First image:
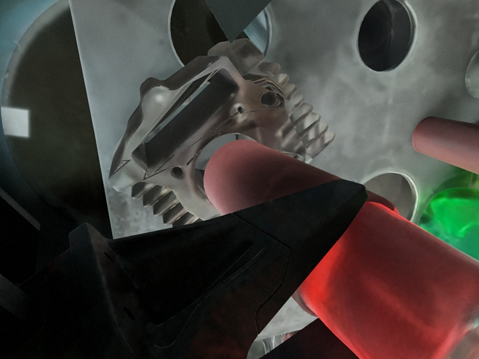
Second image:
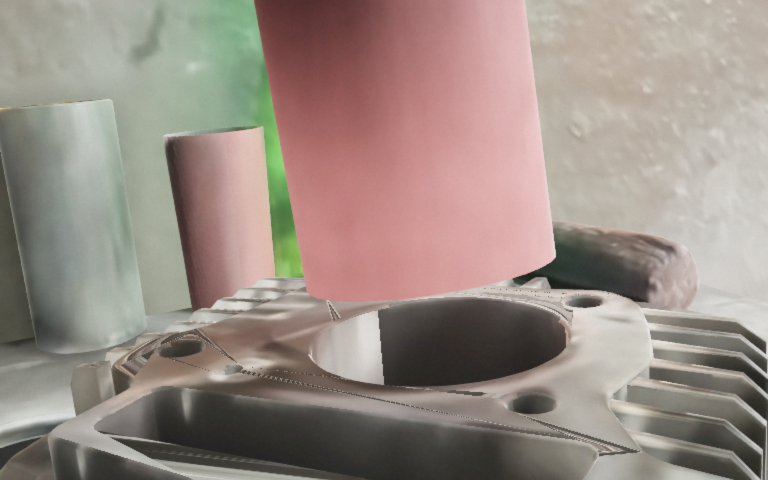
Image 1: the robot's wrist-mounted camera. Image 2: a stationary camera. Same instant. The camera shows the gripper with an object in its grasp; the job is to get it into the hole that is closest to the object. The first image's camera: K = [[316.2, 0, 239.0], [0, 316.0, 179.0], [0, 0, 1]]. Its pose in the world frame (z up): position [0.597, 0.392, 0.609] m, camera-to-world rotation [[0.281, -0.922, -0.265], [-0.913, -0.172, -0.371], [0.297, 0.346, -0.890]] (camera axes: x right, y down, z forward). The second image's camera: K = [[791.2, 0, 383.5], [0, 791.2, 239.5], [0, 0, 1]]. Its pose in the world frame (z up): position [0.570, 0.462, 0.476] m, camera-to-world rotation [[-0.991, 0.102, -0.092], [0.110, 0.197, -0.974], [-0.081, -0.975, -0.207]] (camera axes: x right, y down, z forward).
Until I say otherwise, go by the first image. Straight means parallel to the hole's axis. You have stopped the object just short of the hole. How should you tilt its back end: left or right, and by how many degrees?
Left, 6°
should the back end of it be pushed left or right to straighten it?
left
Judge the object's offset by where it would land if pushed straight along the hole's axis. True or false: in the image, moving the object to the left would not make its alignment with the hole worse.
True
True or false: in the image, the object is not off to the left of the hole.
True
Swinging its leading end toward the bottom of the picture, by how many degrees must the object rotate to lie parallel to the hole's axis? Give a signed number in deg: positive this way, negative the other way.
-2
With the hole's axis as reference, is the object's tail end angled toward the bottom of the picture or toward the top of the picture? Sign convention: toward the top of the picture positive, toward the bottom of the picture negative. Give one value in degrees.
+2
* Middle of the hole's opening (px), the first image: [232, 170]
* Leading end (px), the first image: [240, 177]
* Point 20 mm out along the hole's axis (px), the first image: [242, 182]
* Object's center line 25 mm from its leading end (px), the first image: [258, 190]
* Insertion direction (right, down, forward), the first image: [-0.30, -0.35, 0.89]
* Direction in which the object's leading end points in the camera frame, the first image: [-0.39, -0.30, 0.87]
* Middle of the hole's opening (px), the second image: [438, 334]
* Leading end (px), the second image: [429, 269]
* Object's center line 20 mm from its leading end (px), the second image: [413, 162]
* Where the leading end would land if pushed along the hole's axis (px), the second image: [434, 333]
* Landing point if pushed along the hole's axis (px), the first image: [234, 170]
